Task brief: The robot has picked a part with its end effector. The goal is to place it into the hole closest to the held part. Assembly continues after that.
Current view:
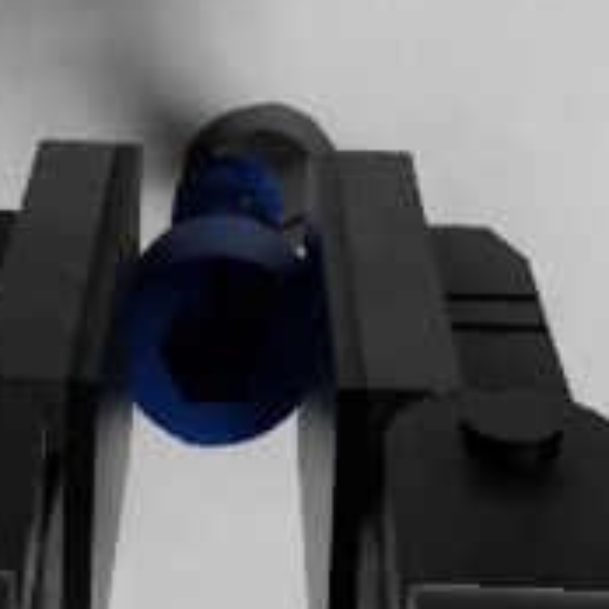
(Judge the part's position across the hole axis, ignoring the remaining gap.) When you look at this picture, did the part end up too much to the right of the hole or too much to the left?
left
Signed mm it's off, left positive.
2 mm
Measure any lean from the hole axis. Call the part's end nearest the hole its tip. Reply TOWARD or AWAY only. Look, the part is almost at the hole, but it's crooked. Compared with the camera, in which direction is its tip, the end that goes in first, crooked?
AWAY
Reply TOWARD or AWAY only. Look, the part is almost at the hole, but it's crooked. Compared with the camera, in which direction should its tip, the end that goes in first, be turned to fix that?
TOWARD
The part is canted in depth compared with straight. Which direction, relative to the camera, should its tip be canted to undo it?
Toward the camera
